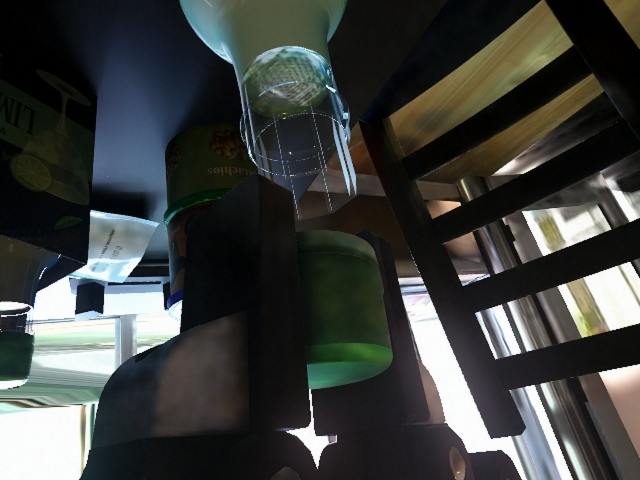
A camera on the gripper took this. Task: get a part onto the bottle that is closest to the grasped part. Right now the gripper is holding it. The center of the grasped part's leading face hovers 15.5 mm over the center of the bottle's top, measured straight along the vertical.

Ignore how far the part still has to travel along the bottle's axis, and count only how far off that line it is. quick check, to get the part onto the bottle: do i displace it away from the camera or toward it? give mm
away from the camera, 2.3 mm
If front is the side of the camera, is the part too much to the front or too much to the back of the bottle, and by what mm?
Too much to the front, 2.3 mm.
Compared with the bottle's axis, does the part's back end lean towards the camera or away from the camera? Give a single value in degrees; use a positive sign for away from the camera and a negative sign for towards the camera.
-6.5
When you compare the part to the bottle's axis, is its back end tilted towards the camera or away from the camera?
towards
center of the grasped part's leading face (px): (308, 264)
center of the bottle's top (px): (311, 196)
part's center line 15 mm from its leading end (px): (316, 343)
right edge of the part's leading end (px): (375, 255)
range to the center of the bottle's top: 8.3 cm
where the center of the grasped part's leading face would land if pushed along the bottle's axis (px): (294, 194)
